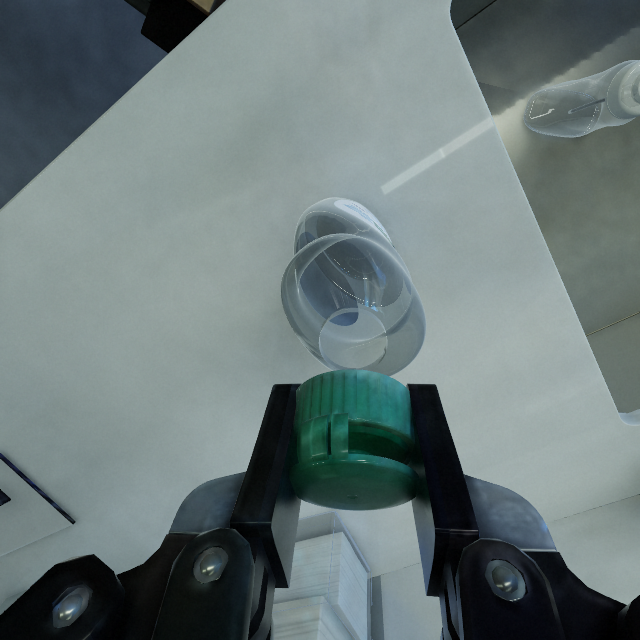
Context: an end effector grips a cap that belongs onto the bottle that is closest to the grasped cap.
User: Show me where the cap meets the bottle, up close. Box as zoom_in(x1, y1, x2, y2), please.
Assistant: zoom_in(220, 240, 500, 520)
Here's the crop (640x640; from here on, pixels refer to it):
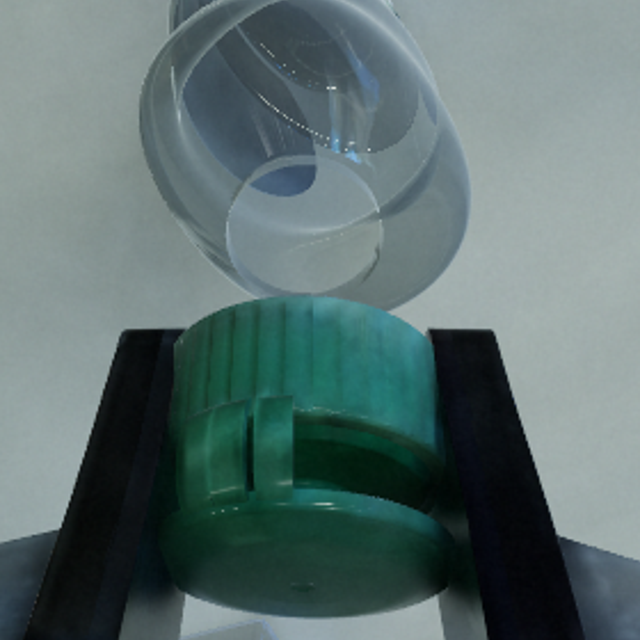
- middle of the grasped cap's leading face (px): (302,374)
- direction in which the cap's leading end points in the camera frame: [0.06, -0.72, 0.69]
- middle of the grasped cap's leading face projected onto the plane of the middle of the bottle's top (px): (305,226)
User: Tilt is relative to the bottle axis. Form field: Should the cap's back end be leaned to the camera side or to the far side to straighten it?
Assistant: The back end should be leaned 24° to the camera side.
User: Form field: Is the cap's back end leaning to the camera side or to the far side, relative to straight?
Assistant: The back end leans 24° to the far side.
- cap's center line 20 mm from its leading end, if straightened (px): (300,509)
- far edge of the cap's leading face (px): (300,438)
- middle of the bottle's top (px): (303,225)
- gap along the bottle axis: 38.8 mm
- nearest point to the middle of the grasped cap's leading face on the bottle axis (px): (300,374)
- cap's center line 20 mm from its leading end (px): (303,564)
